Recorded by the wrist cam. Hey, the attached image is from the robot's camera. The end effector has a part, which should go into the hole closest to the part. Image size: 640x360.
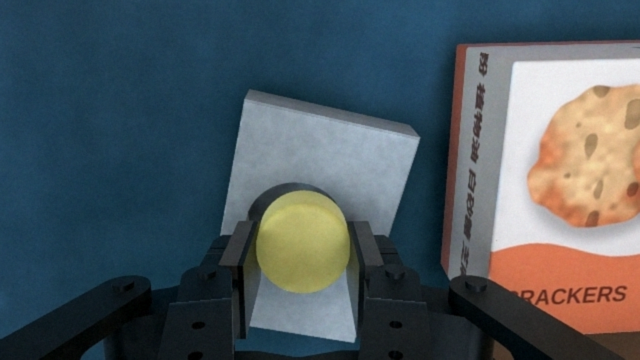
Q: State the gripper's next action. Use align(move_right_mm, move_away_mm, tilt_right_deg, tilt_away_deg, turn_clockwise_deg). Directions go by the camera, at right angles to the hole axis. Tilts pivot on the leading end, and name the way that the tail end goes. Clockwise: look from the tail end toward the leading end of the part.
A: align(-3.2, 0.8, 1, 9, 0)
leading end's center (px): (303, 232)
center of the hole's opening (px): (294, 227)
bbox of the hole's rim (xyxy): [245, 182, 343, 269]
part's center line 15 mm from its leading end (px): (303, 247)
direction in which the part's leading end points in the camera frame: [-0.03, -0.21, 0.98]
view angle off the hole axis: 27°
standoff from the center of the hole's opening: 5.6 mm
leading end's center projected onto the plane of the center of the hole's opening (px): (303, 225)
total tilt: 10°
